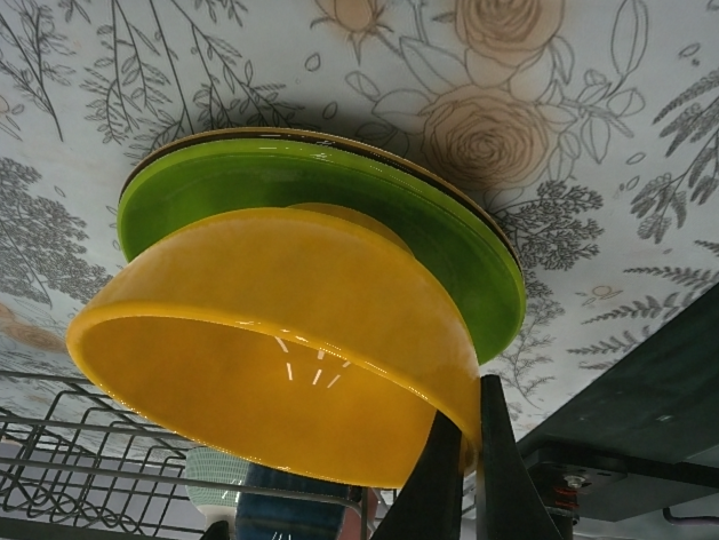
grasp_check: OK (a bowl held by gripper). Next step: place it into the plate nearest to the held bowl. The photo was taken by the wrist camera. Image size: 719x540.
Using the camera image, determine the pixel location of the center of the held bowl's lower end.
(343, 258)
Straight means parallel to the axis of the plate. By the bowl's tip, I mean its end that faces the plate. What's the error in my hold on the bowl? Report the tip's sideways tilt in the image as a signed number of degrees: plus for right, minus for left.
5°
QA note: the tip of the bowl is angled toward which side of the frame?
Right
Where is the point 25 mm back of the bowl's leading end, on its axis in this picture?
(320, 320)
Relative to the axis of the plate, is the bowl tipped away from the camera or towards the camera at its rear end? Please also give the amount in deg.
1 degree towards
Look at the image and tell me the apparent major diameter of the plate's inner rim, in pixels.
393
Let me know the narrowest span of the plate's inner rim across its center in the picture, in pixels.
201
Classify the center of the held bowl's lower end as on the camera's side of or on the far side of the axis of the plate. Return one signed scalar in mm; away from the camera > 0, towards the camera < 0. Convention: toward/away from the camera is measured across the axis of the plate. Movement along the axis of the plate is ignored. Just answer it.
-33.4
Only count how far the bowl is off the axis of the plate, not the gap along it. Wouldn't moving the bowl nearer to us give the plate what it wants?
No
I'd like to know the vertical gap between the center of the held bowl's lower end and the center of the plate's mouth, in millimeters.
2.2
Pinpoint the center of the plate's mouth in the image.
(326, 299)
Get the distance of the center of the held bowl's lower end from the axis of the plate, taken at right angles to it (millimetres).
33.5
